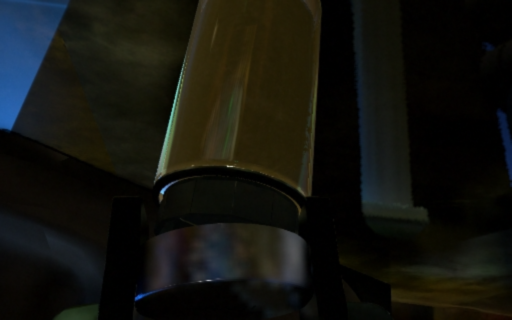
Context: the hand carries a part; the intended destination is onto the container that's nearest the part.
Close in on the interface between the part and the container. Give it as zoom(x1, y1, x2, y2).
zoom(120, 70, 370, 320)
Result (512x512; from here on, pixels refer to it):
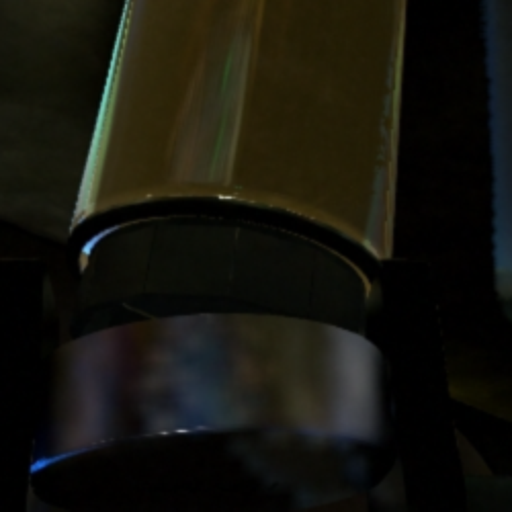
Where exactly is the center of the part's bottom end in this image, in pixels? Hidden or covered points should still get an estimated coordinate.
(210, 380)
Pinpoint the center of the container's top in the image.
(216, 354)
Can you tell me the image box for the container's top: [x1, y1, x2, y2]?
[70, 293, 362, 403]
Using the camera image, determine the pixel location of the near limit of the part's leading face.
(220, 312)
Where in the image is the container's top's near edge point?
(225, 296)
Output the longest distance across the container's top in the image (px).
294
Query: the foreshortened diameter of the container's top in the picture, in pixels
104
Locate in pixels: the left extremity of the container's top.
(69, 333)
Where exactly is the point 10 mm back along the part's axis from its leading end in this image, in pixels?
(213, 461)
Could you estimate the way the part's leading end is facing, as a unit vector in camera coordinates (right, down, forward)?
[-0.06, -0.87, 0.50]
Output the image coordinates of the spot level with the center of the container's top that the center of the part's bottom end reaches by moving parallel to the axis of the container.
(215, 349)
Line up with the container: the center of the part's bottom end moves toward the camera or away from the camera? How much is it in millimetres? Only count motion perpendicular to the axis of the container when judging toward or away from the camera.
1.9 mm away
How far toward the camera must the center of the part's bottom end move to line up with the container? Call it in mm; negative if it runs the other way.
-1.9
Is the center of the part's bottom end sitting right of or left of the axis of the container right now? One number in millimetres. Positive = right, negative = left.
-0.2
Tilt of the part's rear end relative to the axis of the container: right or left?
right
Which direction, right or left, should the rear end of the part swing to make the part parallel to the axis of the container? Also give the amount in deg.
10 deg left
